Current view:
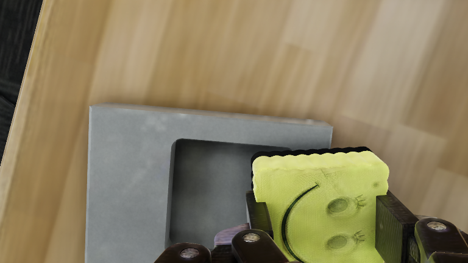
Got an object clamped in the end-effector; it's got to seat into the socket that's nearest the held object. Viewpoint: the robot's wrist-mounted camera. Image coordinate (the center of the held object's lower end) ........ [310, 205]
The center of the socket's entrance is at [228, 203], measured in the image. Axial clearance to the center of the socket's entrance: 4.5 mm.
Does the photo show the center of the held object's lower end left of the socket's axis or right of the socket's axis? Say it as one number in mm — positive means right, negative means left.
34.6
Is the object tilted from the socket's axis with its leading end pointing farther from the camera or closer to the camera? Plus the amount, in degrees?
Closer, 6°
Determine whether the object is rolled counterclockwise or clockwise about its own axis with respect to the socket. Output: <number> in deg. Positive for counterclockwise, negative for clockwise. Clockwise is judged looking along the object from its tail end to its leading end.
7
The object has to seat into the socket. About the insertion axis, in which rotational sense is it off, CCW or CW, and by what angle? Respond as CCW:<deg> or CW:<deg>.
CCW:7
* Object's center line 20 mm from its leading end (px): [321, 227]
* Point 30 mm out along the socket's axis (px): [226, 230]
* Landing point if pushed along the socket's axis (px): [308, 202]
